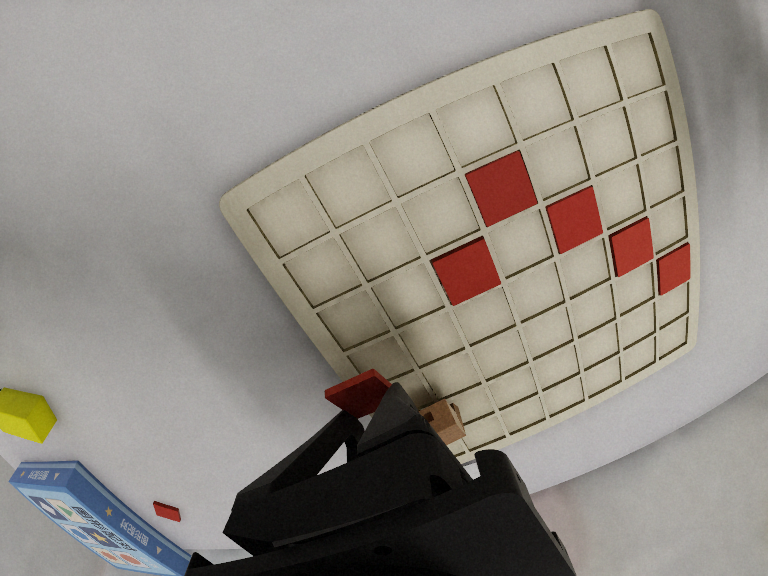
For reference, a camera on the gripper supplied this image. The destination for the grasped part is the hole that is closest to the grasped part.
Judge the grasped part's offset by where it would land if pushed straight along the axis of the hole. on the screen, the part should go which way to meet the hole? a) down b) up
a

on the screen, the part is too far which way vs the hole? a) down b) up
b

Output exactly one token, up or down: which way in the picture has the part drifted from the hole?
up

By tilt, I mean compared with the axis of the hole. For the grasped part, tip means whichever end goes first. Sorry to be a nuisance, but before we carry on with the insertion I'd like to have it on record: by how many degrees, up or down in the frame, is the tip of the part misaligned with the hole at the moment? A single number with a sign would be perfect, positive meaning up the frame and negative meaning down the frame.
-4.0°

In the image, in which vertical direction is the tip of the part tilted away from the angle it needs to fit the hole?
Down

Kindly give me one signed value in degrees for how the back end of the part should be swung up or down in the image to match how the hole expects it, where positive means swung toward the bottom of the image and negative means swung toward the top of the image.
+4.0°

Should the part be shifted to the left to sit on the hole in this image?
No

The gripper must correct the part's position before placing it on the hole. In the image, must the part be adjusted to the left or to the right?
To the right

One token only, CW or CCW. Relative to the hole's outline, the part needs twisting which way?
CCW

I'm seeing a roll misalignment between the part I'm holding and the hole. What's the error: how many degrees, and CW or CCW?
6.8° CW

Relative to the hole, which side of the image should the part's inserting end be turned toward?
Left

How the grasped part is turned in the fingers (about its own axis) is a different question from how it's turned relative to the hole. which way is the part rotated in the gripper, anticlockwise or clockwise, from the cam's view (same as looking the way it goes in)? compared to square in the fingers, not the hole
clockwise

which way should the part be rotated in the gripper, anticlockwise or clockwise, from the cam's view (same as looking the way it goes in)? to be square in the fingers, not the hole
anticlockwise
